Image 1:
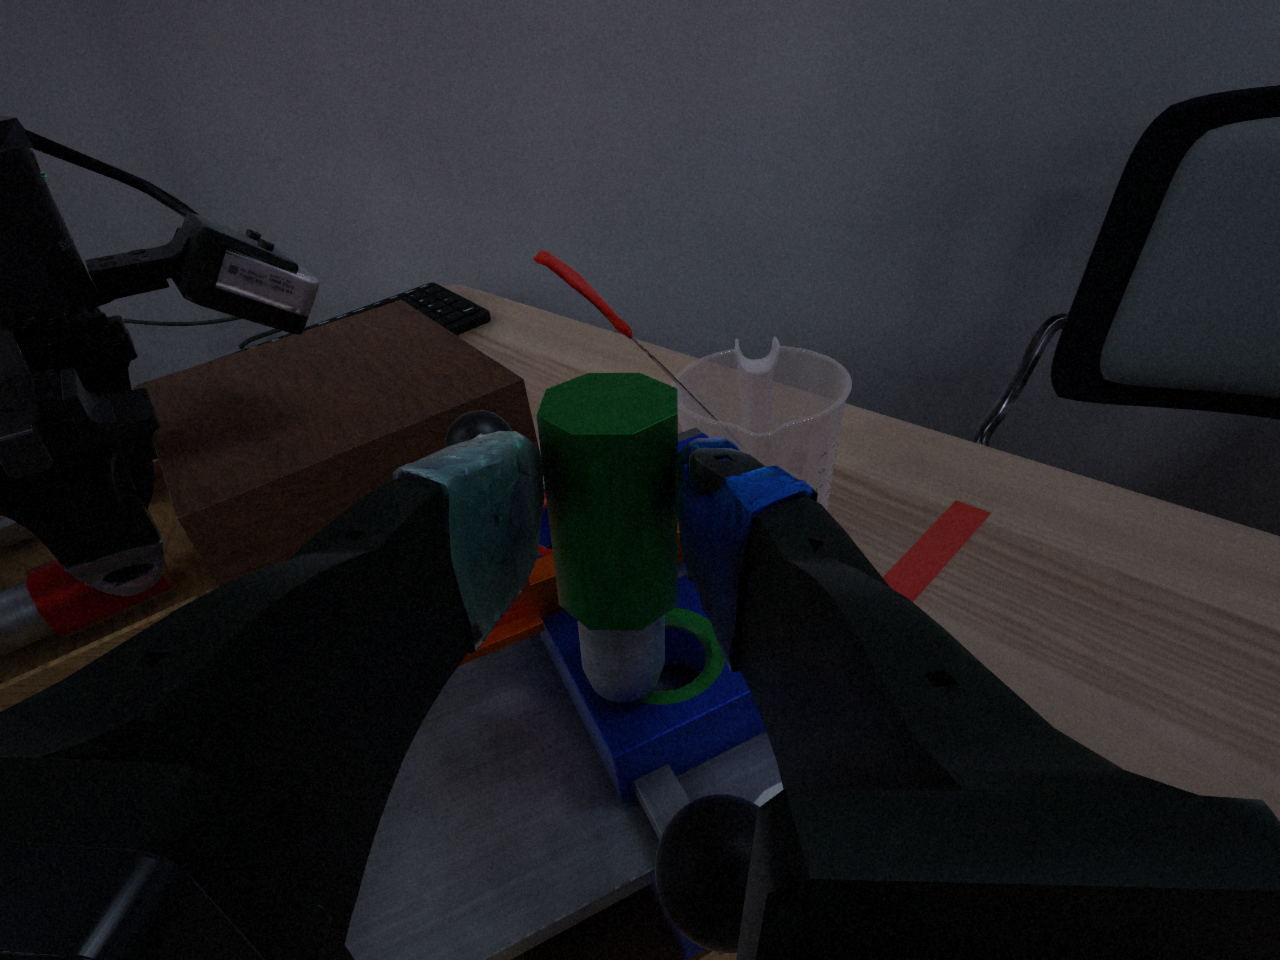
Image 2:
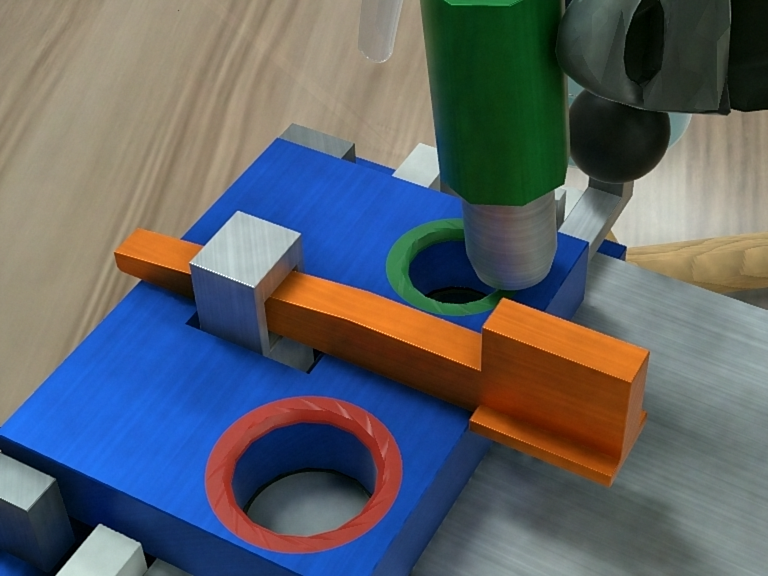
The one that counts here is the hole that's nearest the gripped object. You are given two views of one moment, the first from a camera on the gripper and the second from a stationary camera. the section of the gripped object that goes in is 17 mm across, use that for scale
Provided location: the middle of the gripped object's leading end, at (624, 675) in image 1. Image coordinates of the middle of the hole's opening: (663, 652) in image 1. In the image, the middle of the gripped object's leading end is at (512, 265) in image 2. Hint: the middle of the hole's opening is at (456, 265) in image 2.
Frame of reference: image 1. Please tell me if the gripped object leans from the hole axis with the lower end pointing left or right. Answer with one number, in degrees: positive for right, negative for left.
-5
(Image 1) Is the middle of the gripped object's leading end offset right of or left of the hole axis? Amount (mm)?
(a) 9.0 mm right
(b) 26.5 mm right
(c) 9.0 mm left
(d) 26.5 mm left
c
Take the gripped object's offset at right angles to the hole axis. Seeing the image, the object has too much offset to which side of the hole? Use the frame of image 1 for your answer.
The left
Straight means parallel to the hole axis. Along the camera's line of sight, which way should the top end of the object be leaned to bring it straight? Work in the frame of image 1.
Toward the camera
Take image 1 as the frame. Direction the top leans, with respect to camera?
Away from the camera.
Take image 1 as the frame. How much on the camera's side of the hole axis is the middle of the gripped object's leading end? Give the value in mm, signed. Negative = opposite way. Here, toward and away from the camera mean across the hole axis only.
6.2
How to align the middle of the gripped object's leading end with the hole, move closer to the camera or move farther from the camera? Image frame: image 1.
Farther
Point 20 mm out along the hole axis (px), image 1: (655, 585)
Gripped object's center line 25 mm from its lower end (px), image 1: (619, 583)
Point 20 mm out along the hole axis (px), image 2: (456, 185)
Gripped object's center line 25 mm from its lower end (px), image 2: (505, 160)
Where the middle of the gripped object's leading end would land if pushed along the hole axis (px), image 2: (512, 273)
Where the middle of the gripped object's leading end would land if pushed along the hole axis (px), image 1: (625, 682)
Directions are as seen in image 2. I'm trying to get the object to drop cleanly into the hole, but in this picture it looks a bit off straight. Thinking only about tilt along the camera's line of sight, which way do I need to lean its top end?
Toward the camera
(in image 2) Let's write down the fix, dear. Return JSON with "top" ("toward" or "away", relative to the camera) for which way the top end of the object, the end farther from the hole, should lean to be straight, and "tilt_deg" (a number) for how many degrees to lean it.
{"top": "toward", "tilt_deg": 2}
